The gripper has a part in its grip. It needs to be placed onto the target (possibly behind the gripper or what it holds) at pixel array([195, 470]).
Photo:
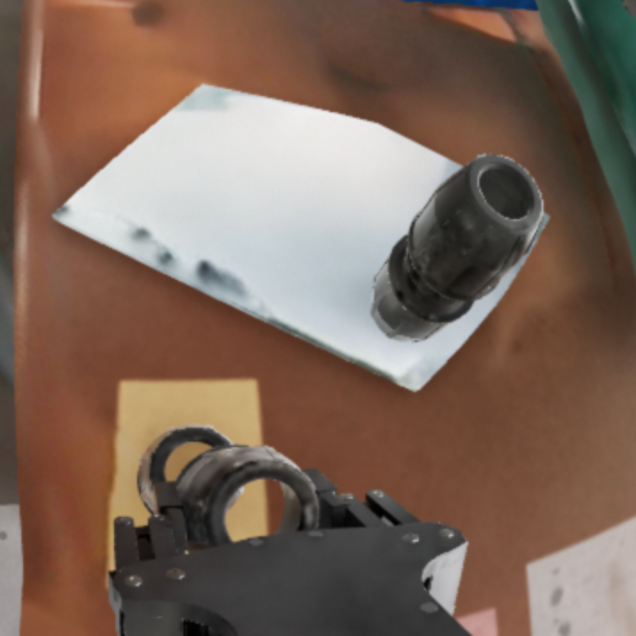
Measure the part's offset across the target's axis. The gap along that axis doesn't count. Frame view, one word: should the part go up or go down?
up
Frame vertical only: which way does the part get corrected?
Toward the top
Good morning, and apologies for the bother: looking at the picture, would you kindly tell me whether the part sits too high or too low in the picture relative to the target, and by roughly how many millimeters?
Too low, by 15.0 mm
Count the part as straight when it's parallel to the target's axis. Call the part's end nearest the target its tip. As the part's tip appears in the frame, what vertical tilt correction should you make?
Tip tilted down
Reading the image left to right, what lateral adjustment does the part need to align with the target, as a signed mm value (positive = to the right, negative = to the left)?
-12.7 mm
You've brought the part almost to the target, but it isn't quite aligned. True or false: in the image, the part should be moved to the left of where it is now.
True
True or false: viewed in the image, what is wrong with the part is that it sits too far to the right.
True
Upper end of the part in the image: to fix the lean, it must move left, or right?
left
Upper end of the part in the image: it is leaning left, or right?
right
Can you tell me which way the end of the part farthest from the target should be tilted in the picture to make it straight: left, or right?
Left
